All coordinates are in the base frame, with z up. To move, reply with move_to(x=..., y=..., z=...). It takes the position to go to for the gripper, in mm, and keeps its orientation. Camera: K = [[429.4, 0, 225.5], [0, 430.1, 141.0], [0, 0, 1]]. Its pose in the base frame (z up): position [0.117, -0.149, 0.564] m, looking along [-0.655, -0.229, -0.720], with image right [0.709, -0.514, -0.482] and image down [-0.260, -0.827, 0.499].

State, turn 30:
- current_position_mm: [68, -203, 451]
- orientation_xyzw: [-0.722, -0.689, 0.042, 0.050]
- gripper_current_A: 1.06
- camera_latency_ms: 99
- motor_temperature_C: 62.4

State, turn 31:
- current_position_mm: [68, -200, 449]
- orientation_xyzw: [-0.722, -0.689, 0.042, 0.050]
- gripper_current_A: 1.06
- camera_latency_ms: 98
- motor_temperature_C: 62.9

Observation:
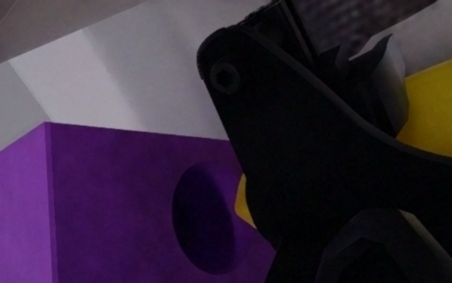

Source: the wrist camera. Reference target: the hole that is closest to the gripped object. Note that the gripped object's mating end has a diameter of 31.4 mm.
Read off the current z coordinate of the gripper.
449
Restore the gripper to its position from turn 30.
move_to(x=68, y=-203, z=451)
